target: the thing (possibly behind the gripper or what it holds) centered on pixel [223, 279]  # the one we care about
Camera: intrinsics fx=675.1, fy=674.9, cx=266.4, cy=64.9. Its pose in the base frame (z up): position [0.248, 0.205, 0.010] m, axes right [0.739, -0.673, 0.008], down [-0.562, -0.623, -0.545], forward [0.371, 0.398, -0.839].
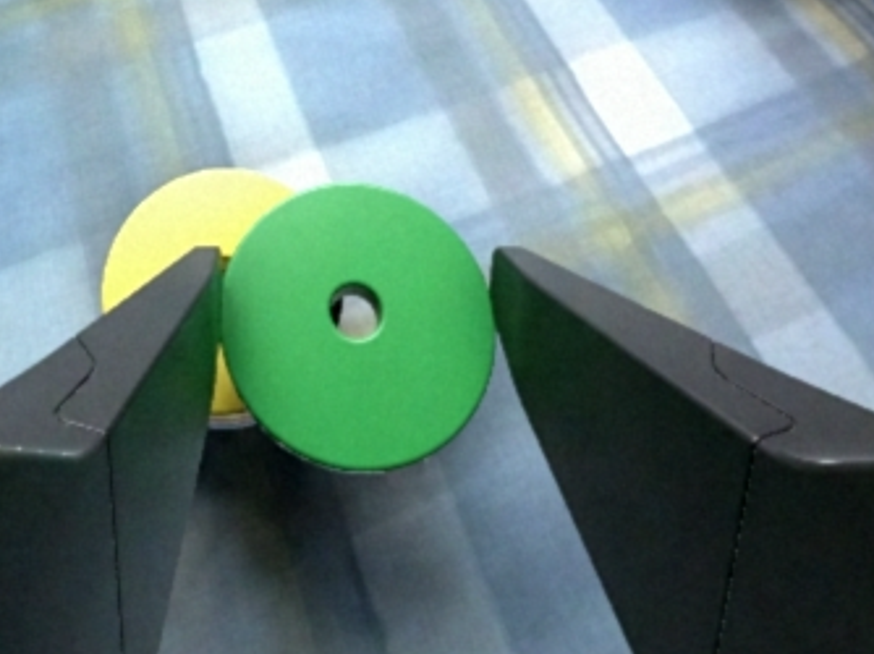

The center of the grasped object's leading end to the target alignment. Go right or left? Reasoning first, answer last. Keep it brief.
Lower end at [351, 321], target at [223, 279]
Gap along the axis ≈ 5.4 mm
Pushed straight on, it lands at [347, 328]
Its miss has a component of 123.5 px right
Scale that way ≈ 5.72 px/mm
Offset = 123.5 / 5.72 = 21.6 mm
Answer: left
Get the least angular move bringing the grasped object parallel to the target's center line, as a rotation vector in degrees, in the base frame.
[1, 1, 0]
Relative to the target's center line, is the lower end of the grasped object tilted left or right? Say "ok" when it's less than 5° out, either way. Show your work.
Lower end at [351, 321]
10 mm back along its center line: [357, 307]
If it were straight, that would be at [358, 306]
The difference has a component of 1.6 px left
At about 6.55 px/mm, that's 1.6 / 6.55 = 0.2 mm
Its rear end leans asin(0.2 / 10) = 1° that way, so its lower end points right
Answer: ok
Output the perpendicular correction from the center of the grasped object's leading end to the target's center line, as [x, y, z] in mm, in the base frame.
[-10.4, 20.7, 0.0]
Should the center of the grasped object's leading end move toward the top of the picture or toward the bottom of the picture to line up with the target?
up
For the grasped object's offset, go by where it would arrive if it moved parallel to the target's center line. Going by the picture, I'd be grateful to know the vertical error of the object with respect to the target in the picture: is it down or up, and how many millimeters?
Down, 8.3 mm
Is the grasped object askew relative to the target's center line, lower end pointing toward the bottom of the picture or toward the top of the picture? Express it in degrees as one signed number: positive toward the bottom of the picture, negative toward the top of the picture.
0
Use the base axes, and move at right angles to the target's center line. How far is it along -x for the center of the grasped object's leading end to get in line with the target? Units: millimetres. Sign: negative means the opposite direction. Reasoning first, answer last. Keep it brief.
Move right ≈ -21.6 mm, along [0.74, -0.67, 0.00]
Move toward the bottom of the picture ≈ -8.3 mm, along [-0.67, -0.74, 0.00]
x: -21.6 × 0.74 + -8.3 × -0.67 = -10.4 mm
Answer: 10.4
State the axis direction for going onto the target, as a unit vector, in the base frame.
[0.00, 0.00, -1.00]
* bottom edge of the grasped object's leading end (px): [361, 473]
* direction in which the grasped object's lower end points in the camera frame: [0.02, 0.54, 0.84]
